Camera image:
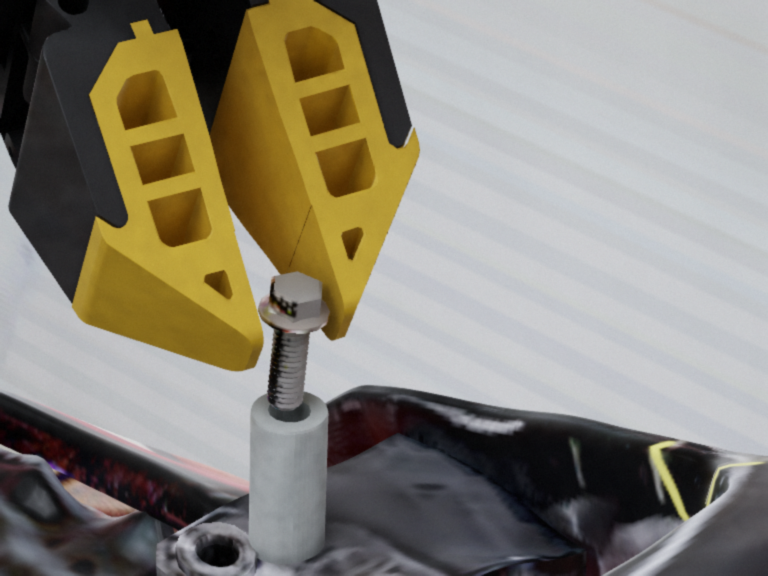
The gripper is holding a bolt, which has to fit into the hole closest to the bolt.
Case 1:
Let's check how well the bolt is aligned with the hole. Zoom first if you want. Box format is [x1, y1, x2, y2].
[160, 300, 340, 480]
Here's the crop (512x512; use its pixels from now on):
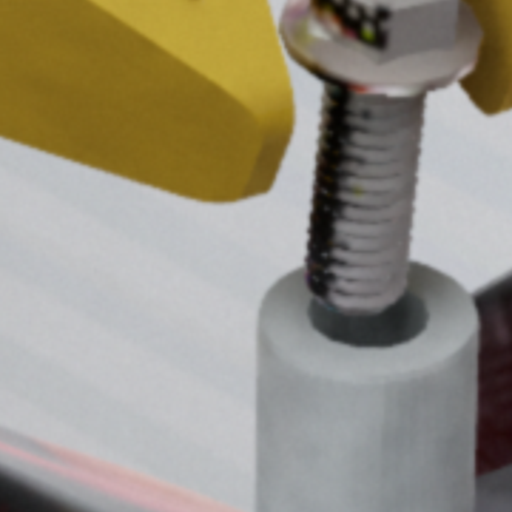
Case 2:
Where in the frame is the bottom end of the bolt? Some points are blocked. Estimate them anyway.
(354, 292)
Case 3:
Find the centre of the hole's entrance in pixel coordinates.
(368, 314)
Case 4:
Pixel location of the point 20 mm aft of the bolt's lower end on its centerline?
(375, 51)
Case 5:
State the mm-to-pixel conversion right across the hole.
14.5
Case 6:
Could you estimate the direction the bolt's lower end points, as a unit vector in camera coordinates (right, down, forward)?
[-0.09, 0.84, 0.54]
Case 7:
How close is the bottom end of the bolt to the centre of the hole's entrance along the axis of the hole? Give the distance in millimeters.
2.0 mm
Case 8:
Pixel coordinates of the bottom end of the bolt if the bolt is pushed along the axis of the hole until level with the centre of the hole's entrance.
(353, 316)
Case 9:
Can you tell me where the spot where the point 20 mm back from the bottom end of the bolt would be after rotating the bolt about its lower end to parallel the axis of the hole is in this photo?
(359, 45)
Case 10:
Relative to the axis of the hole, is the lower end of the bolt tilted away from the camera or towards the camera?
away
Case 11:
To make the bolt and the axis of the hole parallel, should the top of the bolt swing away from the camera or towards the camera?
away
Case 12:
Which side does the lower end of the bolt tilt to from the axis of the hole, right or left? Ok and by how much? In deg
left, 3 deg
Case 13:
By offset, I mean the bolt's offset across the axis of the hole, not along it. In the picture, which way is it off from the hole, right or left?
left
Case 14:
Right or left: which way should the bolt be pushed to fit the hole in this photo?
It should be pushed to the right.
